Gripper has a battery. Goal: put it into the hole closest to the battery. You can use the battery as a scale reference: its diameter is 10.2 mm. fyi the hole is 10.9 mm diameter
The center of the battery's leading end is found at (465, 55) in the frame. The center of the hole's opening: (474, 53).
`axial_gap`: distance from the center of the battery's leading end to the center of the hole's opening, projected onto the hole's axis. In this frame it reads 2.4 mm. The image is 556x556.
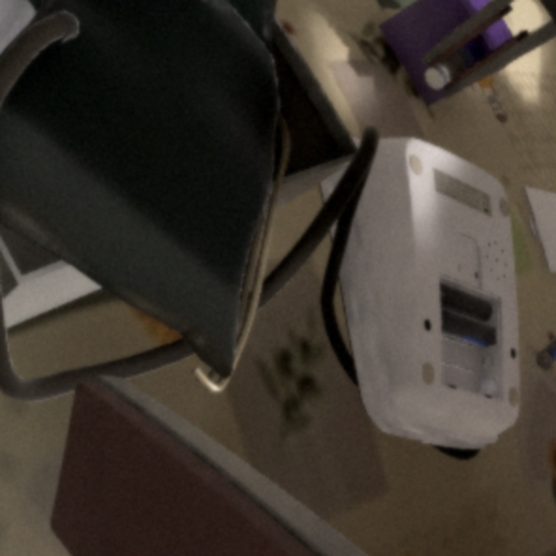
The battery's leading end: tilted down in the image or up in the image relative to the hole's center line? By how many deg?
Up, 2°
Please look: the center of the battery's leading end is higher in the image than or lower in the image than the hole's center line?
Lower
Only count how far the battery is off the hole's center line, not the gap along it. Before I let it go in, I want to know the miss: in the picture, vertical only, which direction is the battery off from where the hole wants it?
Down
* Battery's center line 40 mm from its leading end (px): (437, 76)
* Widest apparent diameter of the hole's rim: 23 px
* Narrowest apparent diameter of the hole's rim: 16 px
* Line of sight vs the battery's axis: 29°
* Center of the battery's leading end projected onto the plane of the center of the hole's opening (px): (467, 54)
